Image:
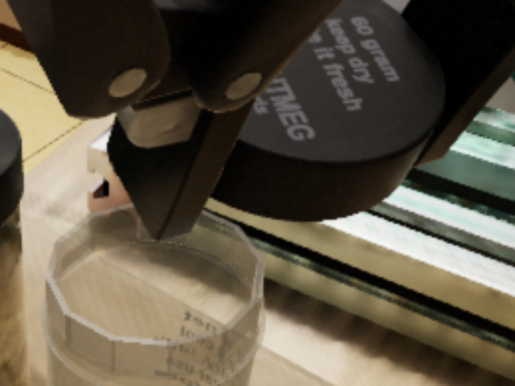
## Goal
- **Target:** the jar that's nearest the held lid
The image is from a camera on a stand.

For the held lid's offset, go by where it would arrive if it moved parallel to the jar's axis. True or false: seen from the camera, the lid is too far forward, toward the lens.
False
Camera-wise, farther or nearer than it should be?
Farther
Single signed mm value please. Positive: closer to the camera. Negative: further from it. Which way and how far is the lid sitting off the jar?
-8.9
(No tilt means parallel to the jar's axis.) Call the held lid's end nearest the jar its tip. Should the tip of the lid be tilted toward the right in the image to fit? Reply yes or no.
yes
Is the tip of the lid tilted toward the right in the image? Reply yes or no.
no
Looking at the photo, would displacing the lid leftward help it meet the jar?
Yes
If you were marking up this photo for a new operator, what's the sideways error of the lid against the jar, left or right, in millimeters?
Right, 19.2 mm
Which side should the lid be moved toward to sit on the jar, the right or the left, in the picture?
left
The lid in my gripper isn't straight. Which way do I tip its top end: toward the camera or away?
Away from the camera.
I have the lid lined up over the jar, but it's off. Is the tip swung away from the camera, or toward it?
Away from the camera.
